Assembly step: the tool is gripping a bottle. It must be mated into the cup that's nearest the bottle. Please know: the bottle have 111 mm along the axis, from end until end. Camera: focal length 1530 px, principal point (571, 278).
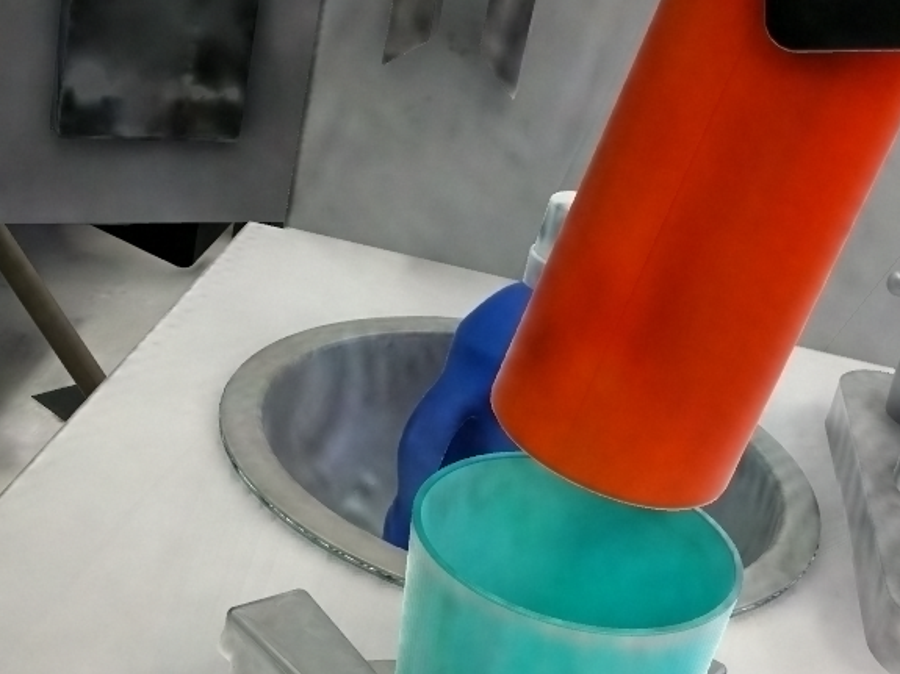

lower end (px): (606, 440)
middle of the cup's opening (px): (579, 534)
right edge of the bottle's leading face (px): (724, 488)
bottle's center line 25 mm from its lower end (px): (673, 286)
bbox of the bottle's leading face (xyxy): [487, 375, 723, 515]
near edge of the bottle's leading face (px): (593, 496)
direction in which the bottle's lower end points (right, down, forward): [-0.35, 0.88, 0.33]
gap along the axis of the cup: 15.7 mm
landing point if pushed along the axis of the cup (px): (582, 536)
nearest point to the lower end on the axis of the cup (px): (603, 439)

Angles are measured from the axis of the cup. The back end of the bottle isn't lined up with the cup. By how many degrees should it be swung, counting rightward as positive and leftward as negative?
-8°

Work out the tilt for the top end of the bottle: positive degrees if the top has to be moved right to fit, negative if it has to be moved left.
-8°

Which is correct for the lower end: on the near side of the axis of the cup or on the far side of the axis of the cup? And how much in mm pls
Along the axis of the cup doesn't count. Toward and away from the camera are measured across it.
0.3 mm to the near side
